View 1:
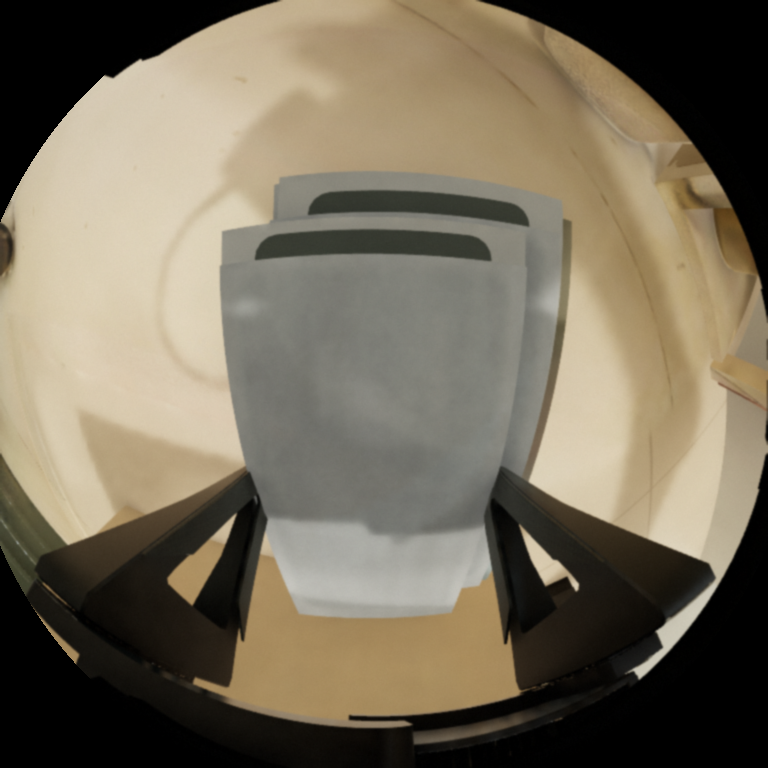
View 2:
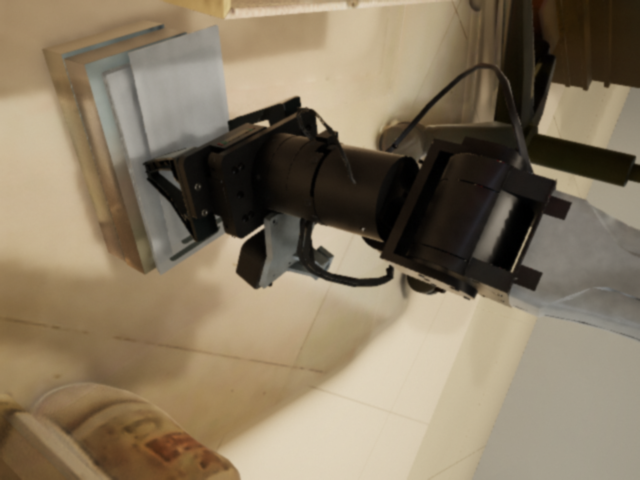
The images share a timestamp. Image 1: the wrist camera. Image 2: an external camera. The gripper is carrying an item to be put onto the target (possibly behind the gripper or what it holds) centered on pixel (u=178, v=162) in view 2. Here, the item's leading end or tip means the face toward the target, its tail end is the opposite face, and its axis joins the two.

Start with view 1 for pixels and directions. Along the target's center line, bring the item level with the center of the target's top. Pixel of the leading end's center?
(373, 497)

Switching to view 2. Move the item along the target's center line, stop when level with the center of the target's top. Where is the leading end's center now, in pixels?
(189, 144)

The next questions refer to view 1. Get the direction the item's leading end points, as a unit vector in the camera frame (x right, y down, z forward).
[-0.03, -0.32, 0.95]

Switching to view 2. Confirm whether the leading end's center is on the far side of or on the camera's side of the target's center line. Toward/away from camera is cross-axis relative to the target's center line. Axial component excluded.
far side

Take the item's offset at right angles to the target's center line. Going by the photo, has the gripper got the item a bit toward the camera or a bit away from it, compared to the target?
A bit away from the camera, 4.7 mm.

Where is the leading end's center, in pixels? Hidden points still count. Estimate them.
(193, 146)

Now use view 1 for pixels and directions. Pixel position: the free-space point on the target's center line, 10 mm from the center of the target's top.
(419, 494)

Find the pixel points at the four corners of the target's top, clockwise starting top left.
(267, 196), (561, 213), (479, 586), (324, 594)

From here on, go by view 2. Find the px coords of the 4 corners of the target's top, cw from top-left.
(106, 75), (198, 42), (230, 225), (161, 270)

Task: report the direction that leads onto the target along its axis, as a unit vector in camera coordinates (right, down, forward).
[-0.79, -0.32, 0.52]

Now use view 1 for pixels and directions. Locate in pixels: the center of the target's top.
(415, 474)

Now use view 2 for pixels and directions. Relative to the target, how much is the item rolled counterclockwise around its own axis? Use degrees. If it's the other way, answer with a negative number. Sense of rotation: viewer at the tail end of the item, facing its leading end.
-1

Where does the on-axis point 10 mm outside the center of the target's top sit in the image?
(186, 165)

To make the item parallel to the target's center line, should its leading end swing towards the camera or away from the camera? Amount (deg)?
1 degree away

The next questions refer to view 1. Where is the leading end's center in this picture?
(373, 507)

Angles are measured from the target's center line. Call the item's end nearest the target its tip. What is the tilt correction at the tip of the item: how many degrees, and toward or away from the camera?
2° toward the camera

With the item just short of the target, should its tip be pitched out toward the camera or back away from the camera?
Out toward the camera
